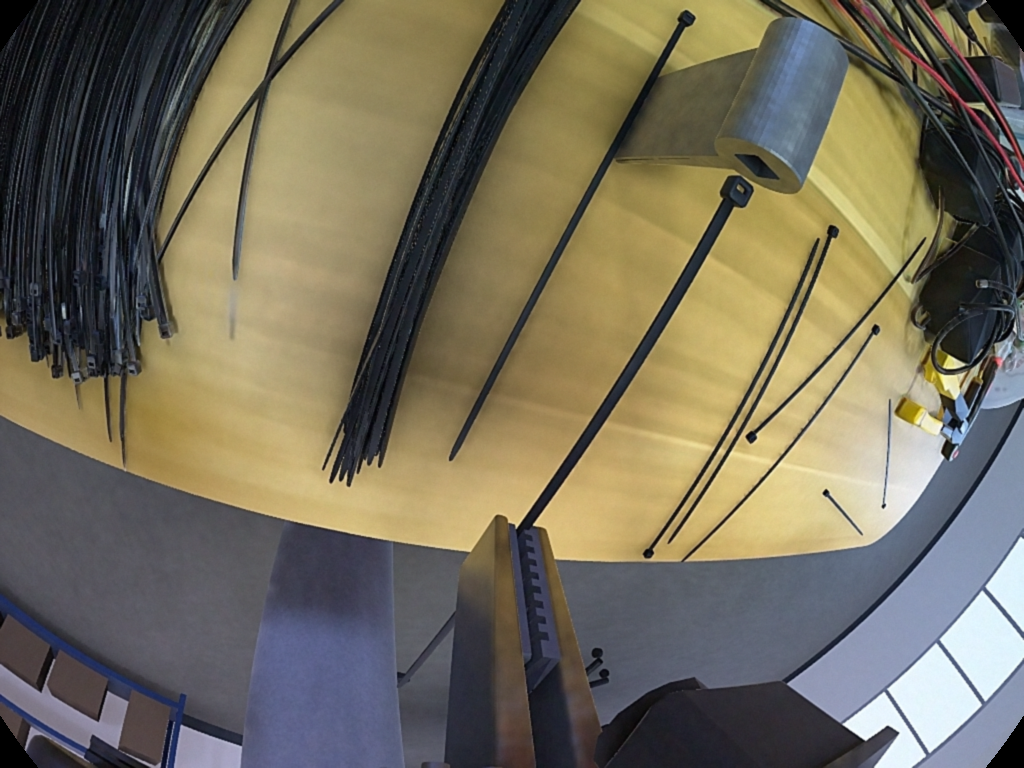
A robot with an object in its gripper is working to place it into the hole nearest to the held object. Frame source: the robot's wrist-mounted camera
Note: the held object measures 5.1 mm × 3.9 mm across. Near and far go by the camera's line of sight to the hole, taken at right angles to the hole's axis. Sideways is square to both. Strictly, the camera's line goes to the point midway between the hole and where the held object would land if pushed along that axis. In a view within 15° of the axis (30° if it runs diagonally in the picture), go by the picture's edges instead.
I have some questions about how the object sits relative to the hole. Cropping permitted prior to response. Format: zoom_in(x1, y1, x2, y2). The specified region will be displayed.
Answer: zoom_in(640, 80, 840, 280)
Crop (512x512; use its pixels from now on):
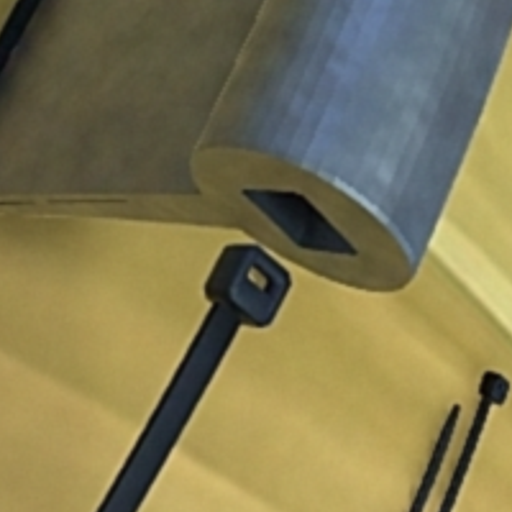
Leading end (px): (262, 257)
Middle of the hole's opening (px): (300, 221)
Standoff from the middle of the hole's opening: 6.1 mm
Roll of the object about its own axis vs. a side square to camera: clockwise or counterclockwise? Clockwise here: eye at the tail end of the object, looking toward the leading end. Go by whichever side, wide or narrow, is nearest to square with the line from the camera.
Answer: Clockwise
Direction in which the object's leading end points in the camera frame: [0.46, -0.82, -0.34]
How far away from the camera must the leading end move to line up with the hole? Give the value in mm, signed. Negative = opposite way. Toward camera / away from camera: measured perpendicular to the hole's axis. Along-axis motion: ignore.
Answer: 3.9
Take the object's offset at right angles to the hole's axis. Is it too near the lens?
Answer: Yes
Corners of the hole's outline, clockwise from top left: (237, 189), (299, 191), (361, 256), (300, 248)
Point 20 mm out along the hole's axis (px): (201, 423)
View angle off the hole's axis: 67.6°
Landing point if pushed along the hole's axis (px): (291, 196)
